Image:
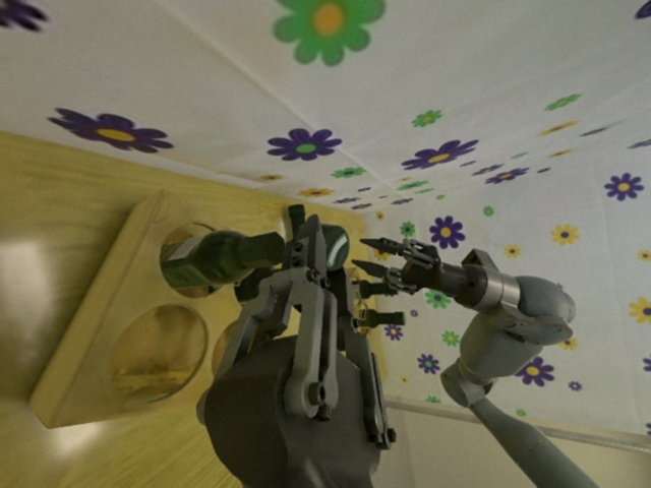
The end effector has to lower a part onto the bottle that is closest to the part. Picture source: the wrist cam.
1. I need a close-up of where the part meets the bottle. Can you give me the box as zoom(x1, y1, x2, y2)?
zoom(250, 210, 380, 340)
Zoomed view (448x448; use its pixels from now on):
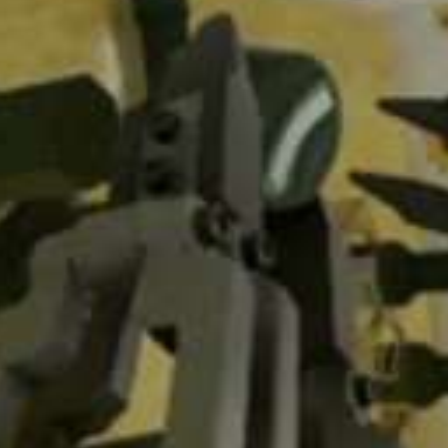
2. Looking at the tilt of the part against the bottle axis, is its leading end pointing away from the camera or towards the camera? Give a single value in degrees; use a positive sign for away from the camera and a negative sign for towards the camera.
+15
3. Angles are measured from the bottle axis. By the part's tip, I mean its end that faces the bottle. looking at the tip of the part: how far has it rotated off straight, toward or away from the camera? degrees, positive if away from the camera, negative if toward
+15°
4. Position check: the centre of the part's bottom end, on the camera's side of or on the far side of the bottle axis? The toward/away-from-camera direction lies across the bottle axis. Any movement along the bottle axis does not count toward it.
far side
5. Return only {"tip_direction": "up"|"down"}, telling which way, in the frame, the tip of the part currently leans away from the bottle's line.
{"tip_direction": "up"}
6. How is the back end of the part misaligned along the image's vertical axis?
Tilted down
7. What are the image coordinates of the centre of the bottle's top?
(87, 130)
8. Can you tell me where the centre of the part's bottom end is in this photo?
(195, 113)
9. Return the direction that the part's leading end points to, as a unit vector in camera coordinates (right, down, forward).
[-0.75, -0.13, 0.65]
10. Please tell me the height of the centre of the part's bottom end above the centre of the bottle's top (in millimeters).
22.3
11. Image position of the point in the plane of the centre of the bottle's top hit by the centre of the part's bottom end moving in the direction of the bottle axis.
(113, 127)
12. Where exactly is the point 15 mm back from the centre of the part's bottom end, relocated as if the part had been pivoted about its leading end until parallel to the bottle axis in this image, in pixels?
(256, 102)
